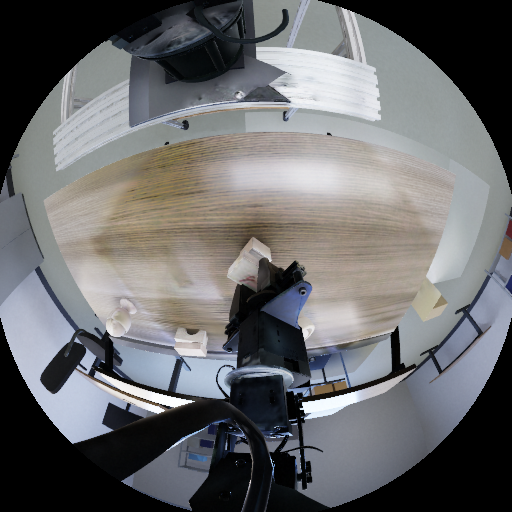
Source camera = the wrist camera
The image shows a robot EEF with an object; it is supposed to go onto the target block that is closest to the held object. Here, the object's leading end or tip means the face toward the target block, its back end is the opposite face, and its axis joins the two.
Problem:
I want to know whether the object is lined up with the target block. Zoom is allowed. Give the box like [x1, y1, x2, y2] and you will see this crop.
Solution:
[210, 210, 310, 310]
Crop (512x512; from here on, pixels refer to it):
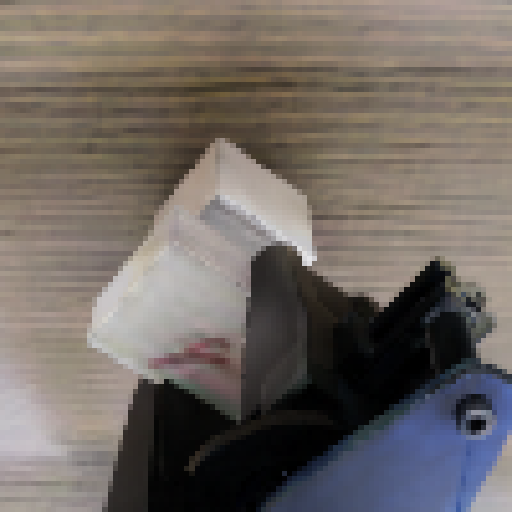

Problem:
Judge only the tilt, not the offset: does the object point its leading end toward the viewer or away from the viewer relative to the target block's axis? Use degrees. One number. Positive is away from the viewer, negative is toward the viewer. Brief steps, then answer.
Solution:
If it were straight, the object would be seen about 37° from end-on
It's seen about 35° from end-on
Its back end leans 37 - 35 = 2° toward the viewer, so its leading end points away from the viewer
Answer: 2

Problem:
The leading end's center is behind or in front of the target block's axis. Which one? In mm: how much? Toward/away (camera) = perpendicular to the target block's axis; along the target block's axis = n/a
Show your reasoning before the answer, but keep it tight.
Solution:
Leading end at (250, 327), target block at (229, 270)
Gap along the axis ≈ 19.4 mm
Pushed straight on, it lands at (250, 276)
Its miss has a component of 6.2 px away from the viewer
Scale that way ≈ 3.69 px/mm
Offset = 6.2 / 3.69 = 1.7 mm
Answer: 1.7 mm behind

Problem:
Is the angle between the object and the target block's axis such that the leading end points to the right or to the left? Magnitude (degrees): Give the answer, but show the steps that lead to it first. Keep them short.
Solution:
Leading end at (250, 327)
10 mm back along its center line: (251, 355)
If it were straight, that would be at (251, 356)
The difference has a component of 0.8 px to the right
At about 4.98 px/mm, that's 0.8 / 4.98 = 0.2 mm
Its back end leans asin(0.2 / 10) = 1° that way, so its leading end points to the left
Answer: 1° left

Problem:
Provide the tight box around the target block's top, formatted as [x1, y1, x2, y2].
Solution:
[141, 191, 318, 340]

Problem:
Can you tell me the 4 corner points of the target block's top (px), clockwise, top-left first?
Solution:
(216, 191), (318, 259), (241, 340), (141, 279)

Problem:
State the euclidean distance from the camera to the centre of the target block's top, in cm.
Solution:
21.0 cm

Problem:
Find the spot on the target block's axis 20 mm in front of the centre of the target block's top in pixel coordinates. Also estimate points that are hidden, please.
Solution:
(228, 322)
